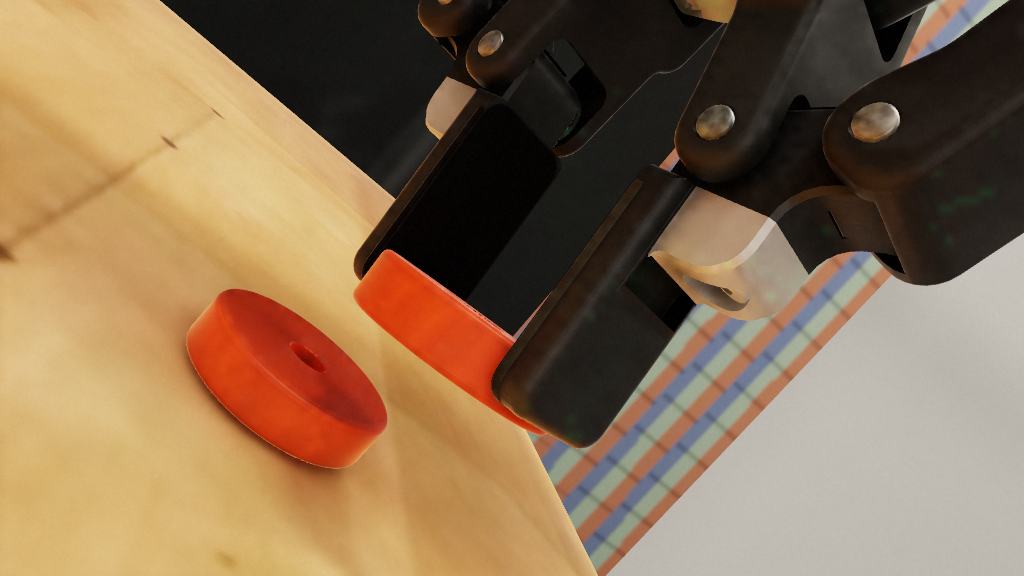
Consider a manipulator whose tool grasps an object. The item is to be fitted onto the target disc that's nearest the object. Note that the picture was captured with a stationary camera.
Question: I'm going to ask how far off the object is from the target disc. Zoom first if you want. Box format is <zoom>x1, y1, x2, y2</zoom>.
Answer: <zoom>110, 76, 610, 576</zoom>
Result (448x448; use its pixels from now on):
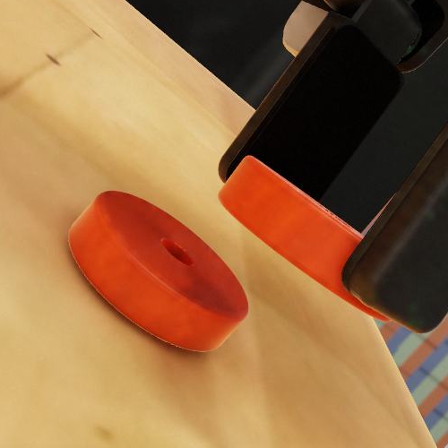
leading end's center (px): (303, 259)
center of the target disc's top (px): (178, 251)
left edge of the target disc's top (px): (104, 188)
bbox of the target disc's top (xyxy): [97, 188, 250, 318]
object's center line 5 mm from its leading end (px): (320, 236)
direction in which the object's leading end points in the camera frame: [-0.59, 0.81, -0.03]
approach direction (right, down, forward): [-0.67, 0.74, 0.08]
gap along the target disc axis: 18.7 mm
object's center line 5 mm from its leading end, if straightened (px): (322, 238)
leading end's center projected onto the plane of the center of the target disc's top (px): (232, 337)
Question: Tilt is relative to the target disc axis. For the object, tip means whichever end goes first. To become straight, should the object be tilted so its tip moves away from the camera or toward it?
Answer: It should be tilted so its tip moves away from the camera.
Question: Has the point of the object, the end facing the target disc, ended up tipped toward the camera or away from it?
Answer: Toward the camera
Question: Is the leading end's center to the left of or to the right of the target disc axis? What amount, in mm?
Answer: right, 18.1 mm
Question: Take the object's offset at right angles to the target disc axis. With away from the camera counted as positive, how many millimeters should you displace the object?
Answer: 16.6 mm
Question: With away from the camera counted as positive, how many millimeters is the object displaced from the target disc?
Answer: -16.6 mm
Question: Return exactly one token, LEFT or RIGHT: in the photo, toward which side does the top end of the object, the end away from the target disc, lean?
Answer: LEFT
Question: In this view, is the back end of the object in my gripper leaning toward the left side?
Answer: Yes
